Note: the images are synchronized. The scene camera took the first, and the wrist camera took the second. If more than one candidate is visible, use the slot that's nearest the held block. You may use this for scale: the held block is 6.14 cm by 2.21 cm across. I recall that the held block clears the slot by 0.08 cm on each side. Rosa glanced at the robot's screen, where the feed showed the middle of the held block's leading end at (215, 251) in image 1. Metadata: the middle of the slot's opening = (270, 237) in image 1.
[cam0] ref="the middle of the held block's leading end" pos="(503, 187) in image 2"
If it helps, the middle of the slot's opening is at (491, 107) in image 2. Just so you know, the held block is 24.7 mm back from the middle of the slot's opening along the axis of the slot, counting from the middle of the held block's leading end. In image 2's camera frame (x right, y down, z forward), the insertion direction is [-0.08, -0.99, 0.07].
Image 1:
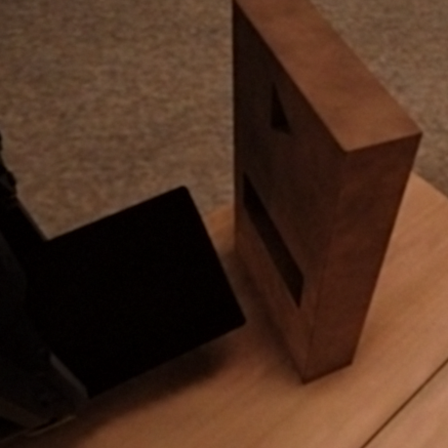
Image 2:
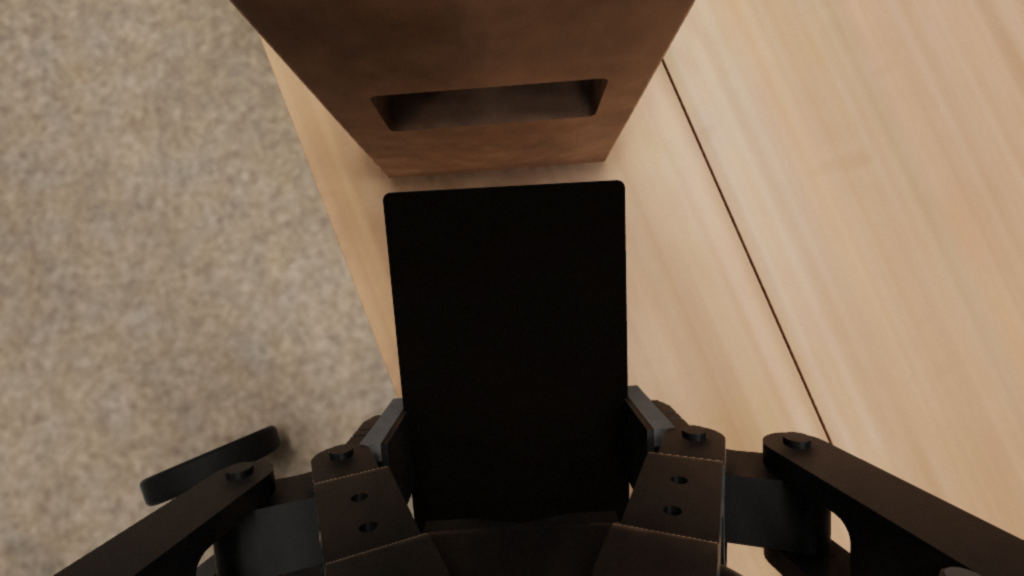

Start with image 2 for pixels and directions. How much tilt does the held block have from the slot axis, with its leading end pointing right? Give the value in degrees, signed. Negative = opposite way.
1.1
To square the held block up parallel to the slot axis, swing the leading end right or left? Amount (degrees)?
Left, 1.1°
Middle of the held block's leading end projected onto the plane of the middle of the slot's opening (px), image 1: (272, 234)
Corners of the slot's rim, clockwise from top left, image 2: (368, 96), (609, 77), (594, 116), (391, 131)
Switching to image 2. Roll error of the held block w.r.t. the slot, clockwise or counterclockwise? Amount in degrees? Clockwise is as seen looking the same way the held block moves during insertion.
Clockwise, 0.2°
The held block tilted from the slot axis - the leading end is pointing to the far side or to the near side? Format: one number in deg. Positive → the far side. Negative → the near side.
-13.8
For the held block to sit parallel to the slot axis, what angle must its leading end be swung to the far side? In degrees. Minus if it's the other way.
13.8
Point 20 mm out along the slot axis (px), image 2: (496, 176)
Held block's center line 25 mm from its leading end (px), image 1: (155, 277)
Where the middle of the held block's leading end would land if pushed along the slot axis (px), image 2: (496, 99)
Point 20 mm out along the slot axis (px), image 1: (225, 251)
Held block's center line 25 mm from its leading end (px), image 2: (508, 278)
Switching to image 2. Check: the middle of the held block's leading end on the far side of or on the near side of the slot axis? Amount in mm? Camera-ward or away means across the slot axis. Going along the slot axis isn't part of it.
Near side, 4.7 mm
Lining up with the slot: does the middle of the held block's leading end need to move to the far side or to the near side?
Far side
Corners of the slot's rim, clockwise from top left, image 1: (243, 169), (304, 277), (299, 310), (243, 205)
